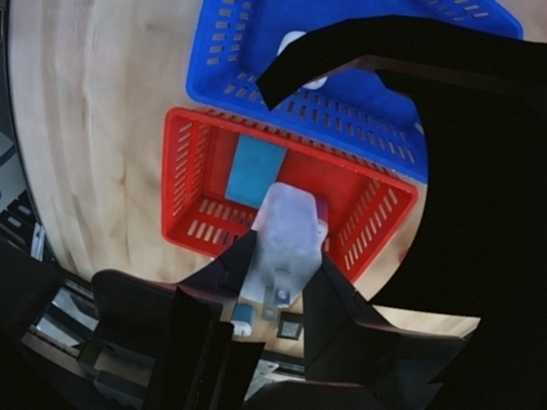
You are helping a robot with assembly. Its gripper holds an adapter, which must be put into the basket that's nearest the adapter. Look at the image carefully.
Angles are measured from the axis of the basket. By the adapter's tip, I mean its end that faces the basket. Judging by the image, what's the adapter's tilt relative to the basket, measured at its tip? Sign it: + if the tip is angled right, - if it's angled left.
-4.0°
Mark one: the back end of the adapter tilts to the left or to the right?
right
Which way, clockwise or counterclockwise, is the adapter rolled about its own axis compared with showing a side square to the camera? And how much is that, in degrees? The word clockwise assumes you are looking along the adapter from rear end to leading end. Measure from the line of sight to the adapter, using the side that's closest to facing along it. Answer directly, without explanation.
Clockwise, 19.2 degrees
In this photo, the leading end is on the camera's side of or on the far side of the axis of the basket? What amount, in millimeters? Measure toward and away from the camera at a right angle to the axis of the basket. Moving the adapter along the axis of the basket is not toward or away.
Camera's side, 16.5 mm
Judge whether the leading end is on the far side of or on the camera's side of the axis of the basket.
Camera's side
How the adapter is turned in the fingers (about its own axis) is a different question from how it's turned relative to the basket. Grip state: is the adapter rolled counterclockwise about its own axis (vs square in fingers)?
No
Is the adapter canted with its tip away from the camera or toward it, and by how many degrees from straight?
Tip away from the camera, 3.8°
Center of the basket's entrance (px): (272, 221)
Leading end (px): (281, 215)
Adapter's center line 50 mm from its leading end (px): (276, 287)
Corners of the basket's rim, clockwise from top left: (171, 113), (415, 194), (341, 292), (165, 238)
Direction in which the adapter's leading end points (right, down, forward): [0.06, -0.56, 0.83]
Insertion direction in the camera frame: [0.14, -0.60, 0.79]
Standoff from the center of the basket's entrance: 12.6 mm
